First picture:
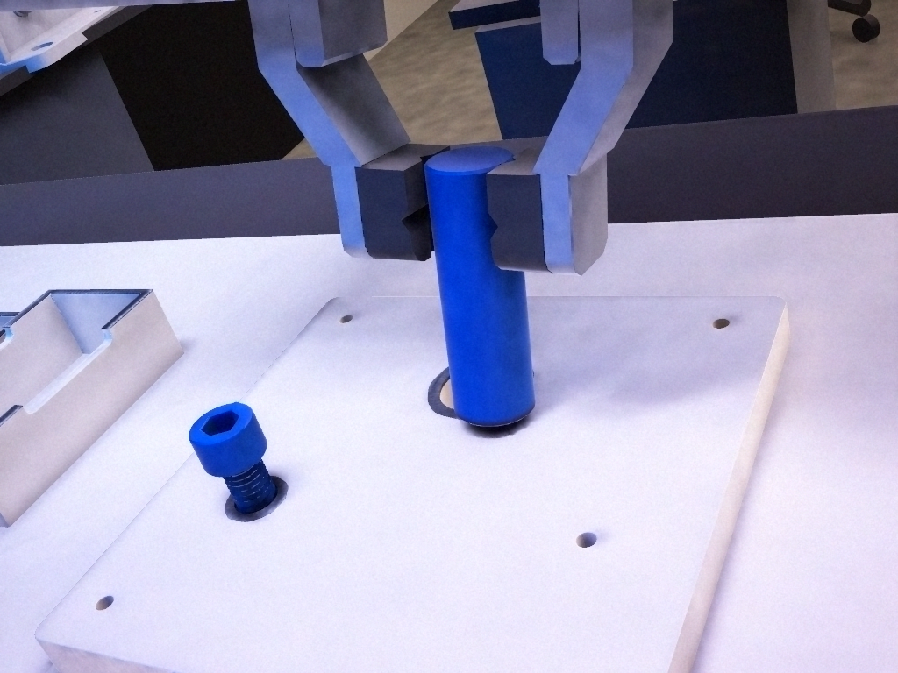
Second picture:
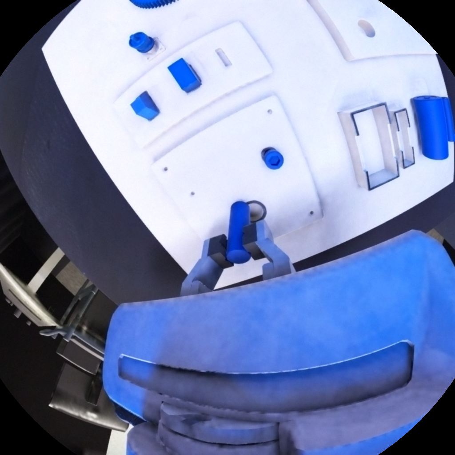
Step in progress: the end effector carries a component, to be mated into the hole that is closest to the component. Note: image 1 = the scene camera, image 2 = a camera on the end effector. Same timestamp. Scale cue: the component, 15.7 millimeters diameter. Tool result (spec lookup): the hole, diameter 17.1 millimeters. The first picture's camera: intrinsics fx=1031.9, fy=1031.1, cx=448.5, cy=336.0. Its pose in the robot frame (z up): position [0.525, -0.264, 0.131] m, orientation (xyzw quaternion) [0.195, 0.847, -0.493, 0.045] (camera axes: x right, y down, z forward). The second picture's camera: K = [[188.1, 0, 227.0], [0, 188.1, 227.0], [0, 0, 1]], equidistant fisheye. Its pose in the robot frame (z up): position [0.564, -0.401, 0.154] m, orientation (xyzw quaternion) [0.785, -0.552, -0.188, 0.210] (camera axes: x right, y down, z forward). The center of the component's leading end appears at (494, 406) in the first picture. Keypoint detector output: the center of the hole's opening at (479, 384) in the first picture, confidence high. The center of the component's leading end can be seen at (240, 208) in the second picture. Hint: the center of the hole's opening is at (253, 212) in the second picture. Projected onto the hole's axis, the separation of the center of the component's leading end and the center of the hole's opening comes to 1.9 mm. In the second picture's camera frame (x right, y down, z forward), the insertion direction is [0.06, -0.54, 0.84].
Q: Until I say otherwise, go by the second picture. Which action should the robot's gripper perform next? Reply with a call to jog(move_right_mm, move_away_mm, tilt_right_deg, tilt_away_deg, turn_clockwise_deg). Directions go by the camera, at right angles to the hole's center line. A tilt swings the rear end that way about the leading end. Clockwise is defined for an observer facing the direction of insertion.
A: jog(10.6, 5.2, 2, -11, 0)
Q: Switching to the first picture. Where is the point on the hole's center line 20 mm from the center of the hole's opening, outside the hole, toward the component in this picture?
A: (453, 302)
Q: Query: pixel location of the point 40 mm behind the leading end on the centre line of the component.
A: (474, 209)
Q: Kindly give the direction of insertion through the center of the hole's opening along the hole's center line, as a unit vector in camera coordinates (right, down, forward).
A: [0.27, 0.82, 0.51]
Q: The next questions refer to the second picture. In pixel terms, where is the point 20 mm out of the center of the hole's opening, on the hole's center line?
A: (254, 225)
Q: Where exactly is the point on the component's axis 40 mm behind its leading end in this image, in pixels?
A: (238, 246)
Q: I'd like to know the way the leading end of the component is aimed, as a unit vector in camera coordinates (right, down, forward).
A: [0.07, -0.69, 0.72]
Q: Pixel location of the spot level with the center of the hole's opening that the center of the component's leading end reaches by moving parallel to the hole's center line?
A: (240, 207)
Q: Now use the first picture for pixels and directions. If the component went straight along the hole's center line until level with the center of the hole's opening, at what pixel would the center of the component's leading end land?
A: (497, 414)
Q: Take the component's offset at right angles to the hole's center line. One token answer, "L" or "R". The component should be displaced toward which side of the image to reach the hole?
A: L
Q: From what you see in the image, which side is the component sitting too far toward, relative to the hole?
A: The right
